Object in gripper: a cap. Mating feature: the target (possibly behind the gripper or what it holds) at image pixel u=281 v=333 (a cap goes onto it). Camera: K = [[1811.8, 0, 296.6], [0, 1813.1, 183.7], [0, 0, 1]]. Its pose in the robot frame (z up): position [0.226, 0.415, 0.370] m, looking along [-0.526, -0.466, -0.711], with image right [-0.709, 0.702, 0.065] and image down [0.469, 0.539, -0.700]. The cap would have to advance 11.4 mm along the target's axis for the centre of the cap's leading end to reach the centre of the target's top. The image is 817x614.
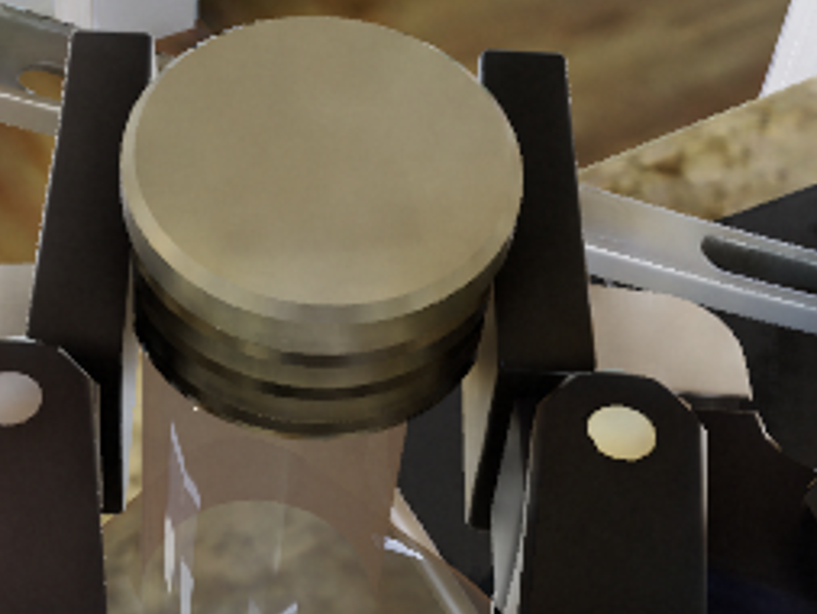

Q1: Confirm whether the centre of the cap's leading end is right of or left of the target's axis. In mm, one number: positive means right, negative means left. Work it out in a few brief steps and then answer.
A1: Leading end at (310, 282), target at (281, 333)
Gap along the axis ≈ 11.4 mm
Pushed straight on, it lands at (300, 368)
Its miss has a component of 22.6 px right
Scale that way ≈ 11.27 px/mm
Offset = 22.6 / 11.27 = 2.0 mm
Answer: +2.0
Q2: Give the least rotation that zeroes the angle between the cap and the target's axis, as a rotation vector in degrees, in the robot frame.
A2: [3, -4, 0]
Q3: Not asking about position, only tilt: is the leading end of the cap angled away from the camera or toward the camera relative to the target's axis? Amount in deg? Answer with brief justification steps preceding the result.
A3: If it were straight, the cap would be seen about 42° from end-on
It's seen about 37° from end-on
Its top leans 42 - 37 = 5° toward the camera, so its leading end points away from the camera
Answer: Away, 5°
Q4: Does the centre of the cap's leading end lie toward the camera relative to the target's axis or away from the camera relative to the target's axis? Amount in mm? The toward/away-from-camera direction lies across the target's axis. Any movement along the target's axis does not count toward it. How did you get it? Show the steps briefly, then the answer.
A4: Leading end at (310, 282), target at (281, 333)
Gap along the axis ≈ 11.4 mm
Pushed straight on, it lands at (300, 368)
Its miss has a component of 33.3 px toward the camera
Scale that way ≈ 8.75 px/mm
Offset = 33.3 / 8.75 = 3.8 mm
Answer: Toward, 3.8 mm
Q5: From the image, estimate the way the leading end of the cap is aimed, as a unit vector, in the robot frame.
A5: [-0.07, -0.06, -1.00]
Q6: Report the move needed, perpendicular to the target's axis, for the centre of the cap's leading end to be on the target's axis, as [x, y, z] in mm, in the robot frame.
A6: [-1.6, -4.0, 0.0]
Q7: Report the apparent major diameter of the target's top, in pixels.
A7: 278 px
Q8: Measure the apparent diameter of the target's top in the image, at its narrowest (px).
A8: 213 px
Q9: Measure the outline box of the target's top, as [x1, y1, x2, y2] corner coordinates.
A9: [142, 231, 420, 446]
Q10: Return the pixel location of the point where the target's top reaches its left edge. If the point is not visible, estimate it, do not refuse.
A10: (141, 319)
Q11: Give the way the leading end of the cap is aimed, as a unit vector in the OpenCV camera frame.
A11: [-0.06, 0.64, 0.77]
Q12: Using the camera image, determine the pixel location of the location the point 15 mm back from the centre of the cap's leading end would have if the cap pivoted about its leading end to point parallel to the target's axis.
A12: (323, 154)
